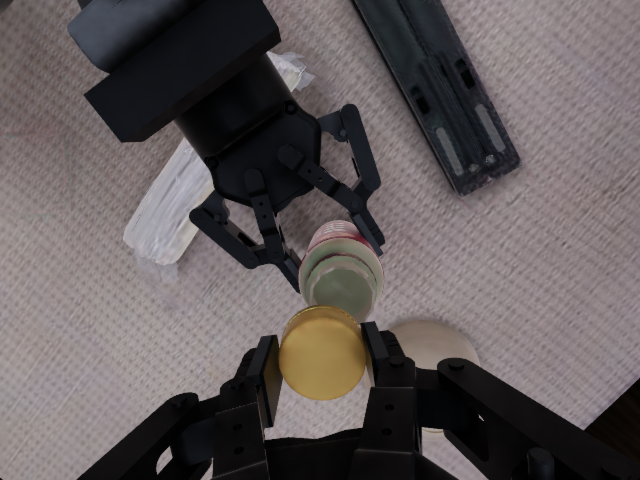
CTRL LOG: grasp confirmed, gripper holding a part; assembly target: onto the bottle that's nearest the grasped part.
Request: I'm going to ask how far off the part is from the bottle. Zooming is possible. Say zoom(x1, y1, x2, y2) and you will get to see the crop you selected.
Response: zoom(230, 220, 480, 470)
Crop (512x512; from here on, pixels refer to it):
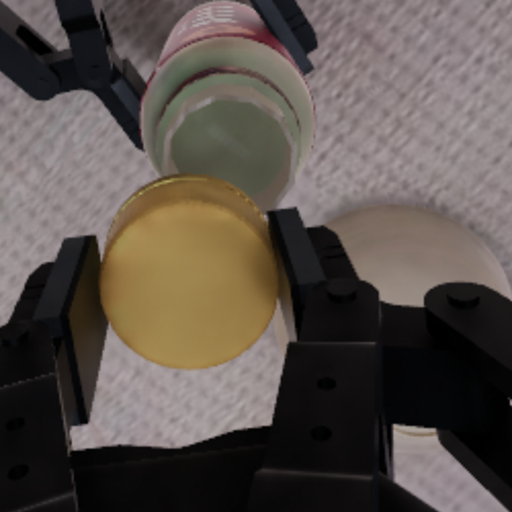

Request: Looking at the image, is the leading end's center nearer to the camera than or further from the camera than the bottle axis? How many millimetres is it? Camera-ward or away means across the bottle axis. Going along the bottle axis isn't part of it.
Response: further, 19 mm
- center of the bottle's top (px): [229, 161]
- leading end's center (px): [189, 253]
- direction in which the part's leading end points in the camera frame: [0.01, -0.14, 0.99]
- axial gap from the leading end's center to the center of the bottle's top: 11 mm
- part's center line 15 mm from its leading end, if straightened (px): [186, 283]
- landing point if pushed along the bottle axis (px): [190, 234]
